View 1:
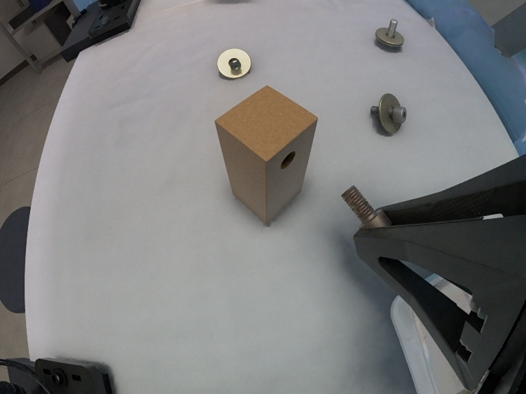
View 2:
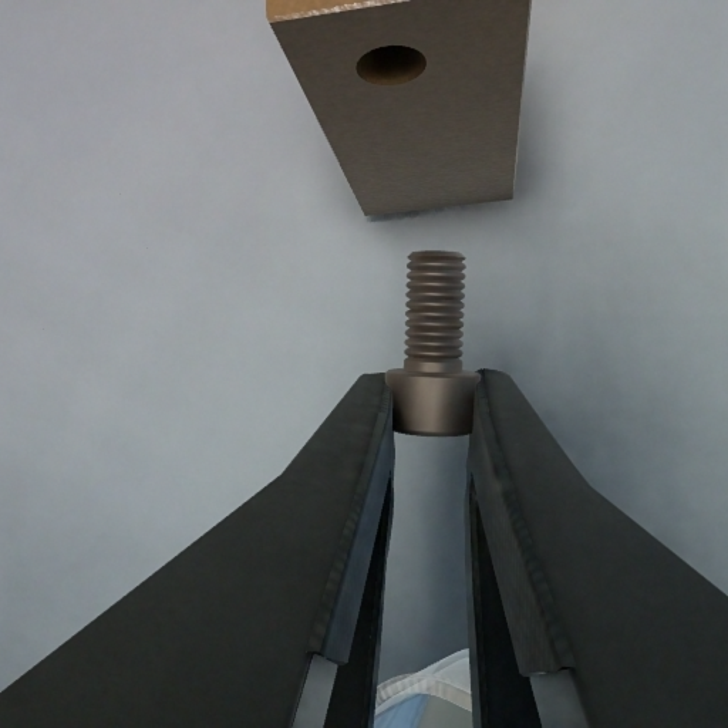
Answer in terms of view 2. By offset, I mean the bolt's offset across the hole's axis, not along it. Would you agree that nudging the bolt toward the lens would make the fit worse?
Yes
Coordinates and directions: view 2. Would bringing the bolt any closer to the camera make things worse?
Yes
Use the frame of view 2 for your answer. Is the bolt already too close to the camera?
Yes
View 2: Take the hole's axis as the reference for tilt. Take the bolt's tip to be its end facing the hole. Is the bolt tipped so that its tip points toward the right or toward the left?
Its tip points toward the right.
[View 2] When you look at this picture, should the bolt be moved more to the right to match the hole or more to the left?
left
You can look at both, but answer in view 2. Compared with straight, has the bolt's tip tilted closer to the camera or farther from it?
Closer to the camera.
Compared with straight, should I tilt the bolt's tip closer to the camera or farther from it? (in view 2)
Farther from the camera.
